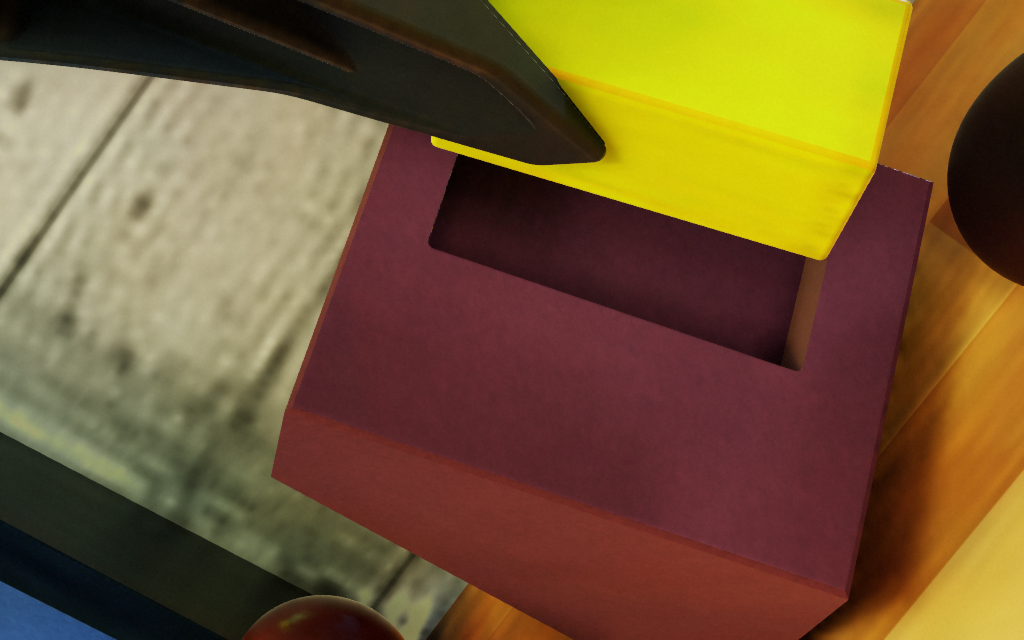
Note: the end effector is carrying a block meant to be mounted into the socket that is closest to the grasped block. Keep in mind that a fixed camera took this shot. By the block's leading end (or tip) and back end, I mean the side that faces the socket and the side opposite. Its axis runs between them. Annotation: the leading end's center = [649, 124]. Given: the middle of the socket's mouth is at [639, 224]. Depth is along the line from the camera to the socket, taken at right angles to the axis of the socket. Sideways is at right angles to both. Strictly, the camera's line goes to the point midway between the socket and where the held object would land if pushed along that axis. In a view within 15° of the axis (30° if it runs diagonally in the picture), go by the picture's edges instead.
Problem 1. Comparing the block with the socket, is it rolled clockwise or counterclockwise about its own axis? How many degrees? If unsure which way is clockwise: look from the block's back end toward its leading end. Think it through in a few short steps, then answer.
Across its leading end, its midline runs from [456, 67] to [843, 182]
Matched to the socket, that would run from [456, 68] to [843, 182]
So it's rolled about 0°
Answer: 0°
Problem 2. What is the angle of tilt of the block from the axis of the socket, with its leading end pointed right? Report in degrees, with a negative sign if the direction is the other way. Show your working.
Leading end at [649, 124]
20 mm back along its center line: [673, 52]
If it were straight, that would be at [685, 53]
The difference has a component of 11.3 px left
At about 7.21 px/mm, that's 11.3 / 7.21 = 1.6 mm
Its back end leans asin(1.6 / 20) = 5° that way, so its leading end points right
Answer: +5
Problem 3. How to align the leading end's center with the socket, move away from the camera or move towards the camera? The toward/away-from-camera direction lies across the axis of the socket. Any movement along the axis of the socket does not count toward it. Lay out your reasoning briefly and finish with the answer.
Leading end at [649, 124], socket at [639, 224]
Gap along the axis ≈ 33.3 mm
Pushed straight in, it lands at [599, 225]
Its miss has a component of 19.6 px towards the camera
Scale that way ≈ 5.27 px/mm
Offset = 19.6 / 5.27 = 3.7 mm
Answer: away
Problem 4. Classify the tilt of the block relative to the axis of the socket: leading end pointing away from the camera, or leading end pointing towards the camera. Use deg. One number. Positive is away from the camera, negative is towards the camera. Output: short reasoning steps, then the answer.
If it were straight, the block would be seen about 33° from end-on
It's seen about 32° from end-on
Its back end leans 33 - 32 = 1° towards the camera, so its leading end points away from the camera
Answer: +1
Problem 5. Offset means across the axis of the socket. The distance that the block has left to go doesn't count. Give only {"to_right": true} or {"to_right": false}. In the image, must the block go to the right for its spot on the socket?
{"to_right": true}
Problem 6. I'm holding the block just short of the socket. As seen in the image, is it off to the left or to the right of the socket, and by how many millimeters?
To the left, 5.7 mm
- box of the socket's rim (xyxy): [426, 80, 840, 373]
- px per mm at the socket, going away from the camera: 5.2
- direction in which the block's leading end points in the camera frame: [-0.10, 0.41, 0.91]
